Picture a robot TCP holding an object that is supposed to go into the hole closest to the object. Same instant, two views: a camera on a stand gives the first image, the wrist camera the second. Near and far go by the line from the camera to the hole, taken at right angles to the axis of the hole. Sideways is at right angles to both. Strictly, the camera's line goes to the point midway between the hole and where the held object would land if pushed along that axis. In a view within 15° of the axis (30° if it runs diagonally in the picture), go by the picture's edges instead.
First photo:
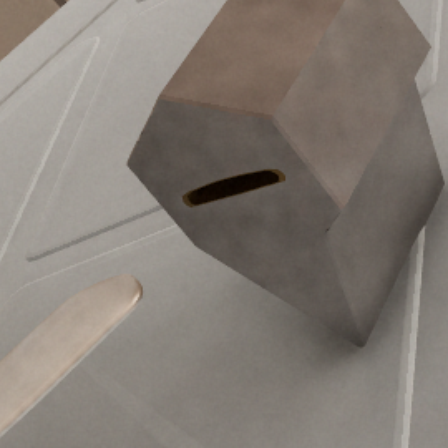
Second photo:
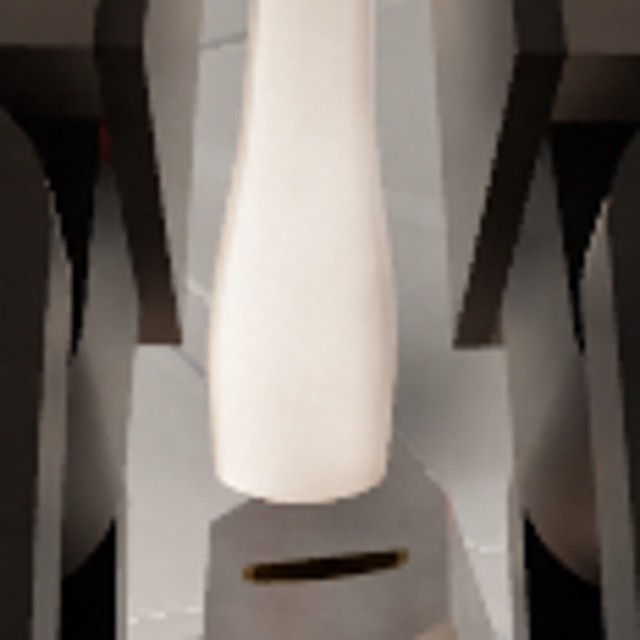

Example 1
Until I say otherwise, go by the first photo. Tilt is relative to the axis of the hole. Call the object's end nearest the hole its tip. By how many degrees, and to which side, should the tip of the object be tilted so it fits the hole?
14° to the left

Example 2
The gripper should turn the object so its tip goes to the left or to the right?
So the tip goes to the left.

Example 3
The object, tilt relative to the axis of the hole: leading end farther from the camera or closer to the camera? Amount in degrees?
8° closer

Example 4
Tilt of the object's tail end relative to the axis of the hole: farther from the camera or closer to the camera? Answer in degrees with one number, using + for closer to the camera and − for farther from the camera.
-8
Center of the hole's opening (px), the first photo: (230, 186)
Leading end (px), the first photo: (129, 278)
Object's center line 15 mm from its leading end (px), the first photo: (44, 354)
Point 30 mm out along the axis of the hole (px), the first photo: (128, 351)
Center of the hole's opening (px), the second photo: (324, 568)
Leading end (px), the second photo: (301, 497)
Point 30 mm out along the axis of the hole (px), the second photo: (253, 416)
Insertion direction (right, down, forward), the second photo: [0.18, 0.65, 0.74]
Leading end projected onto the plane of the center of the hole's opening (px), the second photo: (347, 596)
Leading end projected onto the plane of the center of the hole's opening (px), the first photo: (200, 169)

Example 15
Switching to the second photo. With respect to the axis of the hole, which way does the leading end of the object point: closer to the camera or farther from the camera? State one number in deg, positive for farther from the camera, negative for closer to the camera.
+14

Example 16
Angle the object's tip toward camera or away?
toward
